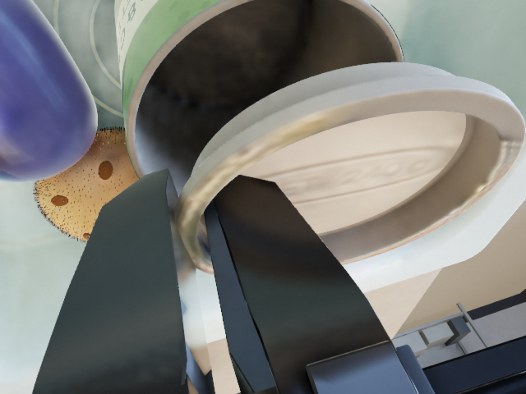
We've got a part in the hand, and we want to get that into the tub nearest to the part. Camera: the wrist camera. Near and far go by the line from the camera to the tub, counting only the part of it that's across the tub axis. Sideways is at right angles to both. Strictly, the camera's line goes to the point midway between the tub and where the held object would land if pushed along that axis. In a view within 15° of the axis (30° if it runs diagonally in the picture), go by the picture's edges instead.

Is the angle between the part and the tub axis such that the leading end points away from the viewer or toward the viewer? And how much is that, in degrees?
6° toward
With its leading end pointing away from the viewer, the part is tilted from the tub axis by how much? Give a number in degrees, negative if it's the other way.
-6
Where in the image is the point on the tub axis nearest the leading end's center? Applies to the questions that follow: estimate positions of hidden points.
[296, 178]
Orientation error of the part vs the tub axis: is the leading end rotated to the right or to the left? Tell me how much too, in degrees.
8° right
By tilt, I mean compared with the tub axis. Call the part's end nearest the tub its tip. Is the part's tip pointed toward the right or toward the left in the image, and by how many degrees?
Toward the right, 8°
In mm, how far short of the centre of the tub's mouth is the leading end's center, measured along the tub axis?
14 mm
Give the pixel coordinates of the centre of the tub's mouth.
[274, 135]
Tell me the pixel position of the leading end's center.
[328, 175]
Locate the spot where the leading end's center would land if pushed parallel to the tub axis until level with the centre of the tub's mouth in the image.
[304, 133]
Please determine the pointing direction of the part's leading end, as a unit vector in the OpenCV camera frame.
[-0.22, -0.84, 0.50]
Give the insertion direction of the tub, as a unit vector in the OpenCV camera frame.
[-0.30, -0.73, 0.62]
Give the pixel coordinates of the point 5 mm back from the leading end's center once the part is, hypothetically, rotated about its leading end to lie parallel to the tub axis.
[338, 193]
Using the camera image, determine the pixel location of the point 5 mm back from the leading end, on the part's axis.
[336, 195]
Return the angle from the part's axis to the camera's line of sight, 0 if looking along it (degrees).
60
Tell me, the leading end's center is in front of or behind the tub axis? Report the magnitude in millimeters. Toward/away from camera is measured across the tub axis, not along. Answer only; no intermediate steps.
4 mm behind
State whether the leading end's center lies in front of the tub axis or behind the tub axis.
behind
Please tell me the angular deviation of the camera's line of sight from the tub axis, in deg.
44
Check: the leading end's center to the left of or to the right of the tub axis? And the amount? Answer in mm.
6 mm right
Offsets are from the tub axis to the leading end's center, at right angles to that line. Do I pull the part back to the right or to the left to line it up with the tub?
left
